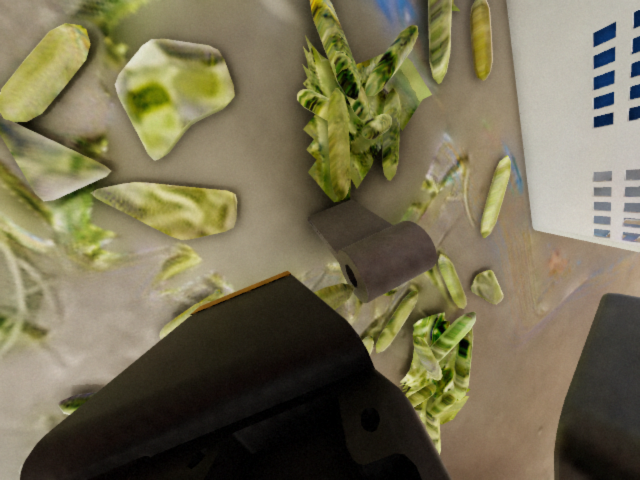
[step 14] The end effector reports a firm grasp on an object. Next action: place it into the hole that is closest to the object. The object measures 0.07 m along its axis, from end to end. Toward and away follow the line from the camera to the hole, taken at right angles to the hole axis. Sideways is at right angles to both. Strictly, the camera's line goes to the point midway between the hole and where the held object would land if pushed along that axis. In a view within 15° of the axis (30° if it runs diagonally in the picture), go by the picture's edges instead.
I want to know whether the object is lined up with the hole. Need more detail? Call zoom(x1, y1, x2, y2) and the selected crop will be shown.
zoom(290, 240, 390, 340)
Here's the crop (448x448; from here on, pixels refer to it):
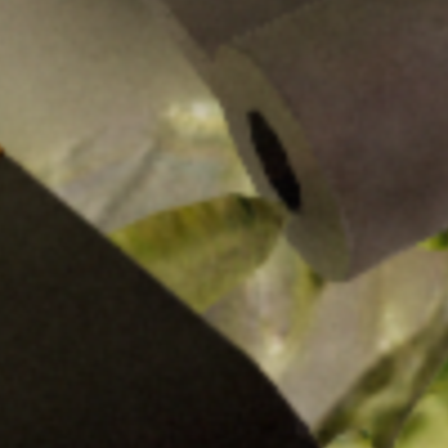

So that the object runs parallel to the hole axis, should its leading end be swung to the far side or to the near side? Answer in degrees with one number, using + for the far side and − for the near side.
5

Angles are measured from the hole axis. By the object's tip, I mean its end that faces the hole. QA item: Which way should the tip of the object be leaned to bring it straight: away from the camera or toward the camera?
The tip should be leaned 5° away from the camera.

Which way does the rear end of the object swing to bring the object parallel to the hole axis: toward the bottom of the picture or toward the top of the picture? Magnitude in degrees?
1° down

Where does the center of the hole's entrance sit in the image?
(274, 162)

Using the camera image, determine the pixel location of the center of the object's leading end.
(286, 209)

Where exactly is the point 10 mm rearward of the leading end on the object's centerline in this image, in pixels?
(210, 245)

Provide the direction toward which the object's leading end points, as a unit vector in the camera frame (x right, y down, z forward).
[0.91, -0.40, 0.12]

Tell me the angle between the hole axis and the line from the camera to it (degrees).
75

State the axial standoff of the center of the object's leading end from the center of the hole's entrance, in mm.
1.2

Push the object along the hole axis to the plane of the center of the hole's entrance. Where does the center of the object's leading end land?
(295, 204)

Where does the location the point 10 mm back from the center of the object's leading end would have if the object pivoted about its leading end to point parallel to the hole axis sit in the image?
(211, 247)
